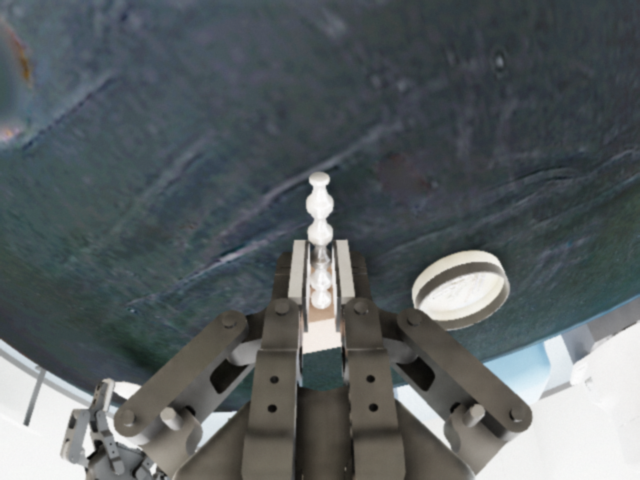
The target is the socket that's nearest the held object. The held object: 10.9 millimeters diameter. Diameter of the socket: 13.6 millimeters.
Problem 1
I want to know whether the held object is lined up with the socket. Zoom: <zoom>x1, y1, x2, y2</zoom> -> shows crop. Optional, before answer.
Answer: <zoom>280, 230, 380, 330</zoom>
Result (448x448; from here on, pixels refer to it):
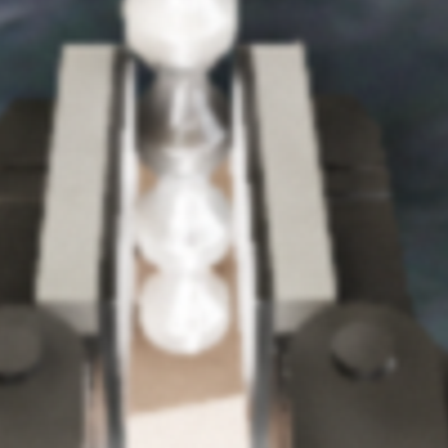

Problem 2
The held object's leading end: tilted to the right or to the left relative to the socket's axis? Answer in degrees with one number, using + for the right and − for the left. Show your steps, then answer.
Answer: Leading end at [185, 318]
50 mm back along its center line: [180, 21]
If it were straight, that would be at [188, 22]
The difference has a component of 8.4 px to the left
At about 10.09 px/mm, that's 8.4 / 10.09 = 0.8 mm
Its rear end leans asin(0.8 / 50) = 1° that way, so its leading end points to the right
Answer: +1

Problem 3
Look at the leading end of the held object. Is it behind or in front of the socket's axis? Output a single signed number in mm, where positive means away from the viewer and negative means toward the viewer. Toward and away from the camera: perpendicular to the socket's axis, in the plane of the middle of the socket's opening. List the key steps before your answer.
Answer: Leading end at [185, 318], socket at [181, 280]
Gap along the axis ≈ 1.0 mm
Pushed straight in, it lands at [185, 322]
Its miss has a component of 42.4 px toward the viewer
Scale that way ≈ 6.37 px/mm
Offset = 42.4 / 6.37 = 6.7 mm
Answer: -6.7
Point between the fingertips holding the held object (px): [184, 159]
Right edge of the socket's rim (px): [235, 280]
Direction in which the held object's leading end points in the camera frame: [0.01, 0.73, 0.69]
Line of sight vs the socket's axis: 37°
